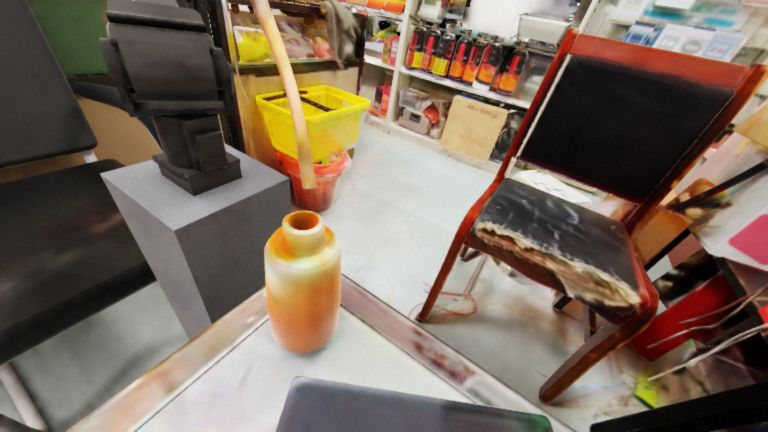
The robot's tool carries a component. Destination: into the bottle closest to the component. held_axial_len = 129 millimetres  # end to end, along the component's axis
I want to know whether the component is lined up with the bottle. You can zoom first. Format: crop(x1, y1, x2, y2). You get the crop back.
crop(240, 110, 390, 260)
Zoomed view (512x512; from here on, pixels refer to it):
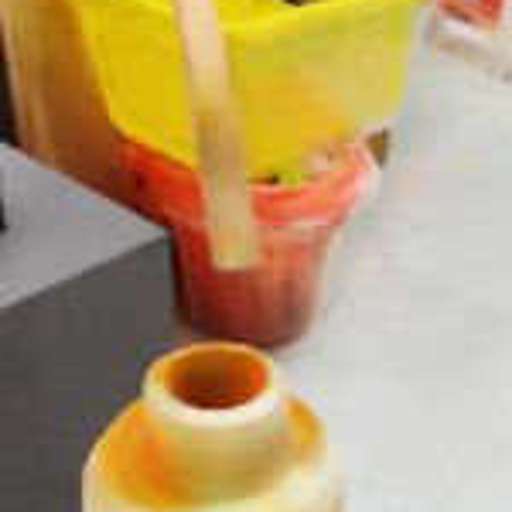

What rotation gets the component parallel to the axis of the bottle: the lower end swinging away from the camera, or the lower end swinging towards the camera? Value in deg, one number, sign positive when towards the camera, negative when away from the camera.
-22

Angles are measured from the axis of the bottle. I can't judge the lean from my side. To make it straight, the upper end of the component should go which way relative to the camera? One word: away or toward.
toward

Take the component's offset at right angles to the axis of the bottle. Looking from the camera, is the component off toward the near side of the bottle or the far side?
Far side

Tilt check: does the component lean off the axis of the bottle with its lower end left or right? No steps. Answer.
right
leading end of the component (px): [239, 269]
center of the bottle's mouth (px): [216, 379]
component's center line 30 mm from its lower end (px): [182, 55]
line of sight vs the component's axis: 79 degrees
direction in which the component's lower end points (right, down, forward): [0.17, 0.93, 0.34]
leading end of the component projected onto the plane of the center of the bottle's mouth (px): [239, 363]
